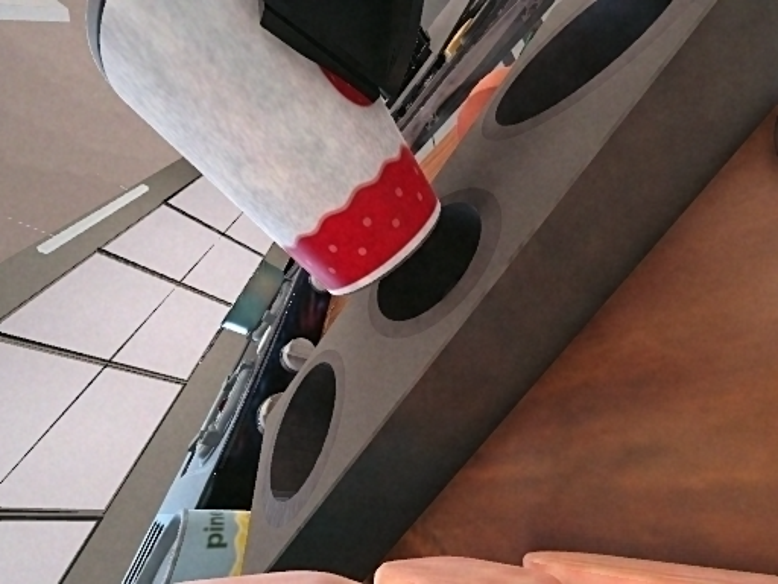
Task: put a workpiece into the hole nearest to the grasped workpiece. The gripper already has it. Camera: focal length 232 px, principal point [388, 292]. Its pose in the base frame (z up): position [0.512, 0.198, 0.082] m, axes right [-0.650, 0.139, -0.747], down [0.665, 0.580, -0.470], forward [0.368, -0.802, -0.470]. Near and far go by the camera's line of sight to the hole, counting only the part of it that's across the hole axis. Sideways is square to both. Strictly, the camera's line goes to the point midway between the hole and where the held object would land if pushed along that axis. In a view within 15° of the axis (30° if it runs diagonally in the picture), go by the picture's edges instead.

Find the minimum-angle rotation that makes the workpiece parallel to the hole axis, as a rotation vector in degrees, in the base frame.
[-6, 13, 0]

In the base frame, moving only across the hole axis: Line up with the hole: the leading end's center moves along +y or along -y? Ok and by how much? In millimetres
1 mm +y

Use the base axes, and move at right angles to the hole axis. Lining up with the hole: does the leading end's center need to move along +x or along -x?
-x

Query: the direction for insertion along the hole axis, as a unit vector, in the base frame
[0.00, 0.00, -1.00]

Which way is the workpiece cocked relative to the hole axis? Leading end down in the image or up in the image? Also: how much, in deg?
14° down

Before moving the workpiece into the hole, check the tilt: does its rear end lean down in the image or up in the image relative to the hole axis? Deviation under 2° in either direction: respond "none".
Up

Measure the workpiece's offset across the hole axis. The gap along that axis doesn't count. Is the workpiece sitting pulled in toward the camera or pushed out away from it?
Pushed out away from the camera, 2 mm.

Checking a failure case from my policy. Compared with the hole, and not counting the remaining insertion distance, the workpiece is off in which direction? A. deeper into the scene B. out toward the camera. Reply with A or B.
A

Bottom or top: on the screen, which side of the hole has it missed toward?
bottom

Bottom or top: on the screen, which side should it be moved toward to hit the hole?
top
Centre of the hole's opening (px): [419, 259]
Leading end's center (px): [381, 246]
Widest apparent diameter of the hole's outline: 141 px
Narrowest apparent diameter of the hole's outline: 70 px
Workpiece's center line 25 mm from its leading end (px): [326, 177]
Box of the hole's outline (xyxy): [377, 202, 481, 321]
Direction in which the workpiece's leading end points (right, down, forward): [0.59, 0.67, 0.46]
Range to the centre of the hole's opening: 8.1 cm
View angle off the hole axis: 60°
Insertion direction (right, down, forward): [0.75, 0.47, 0.47]
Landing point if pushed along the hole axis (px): [410, 267]
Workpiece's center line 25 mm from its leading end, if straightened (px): [311, 194]
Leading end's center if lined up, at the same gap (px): [390, 236]
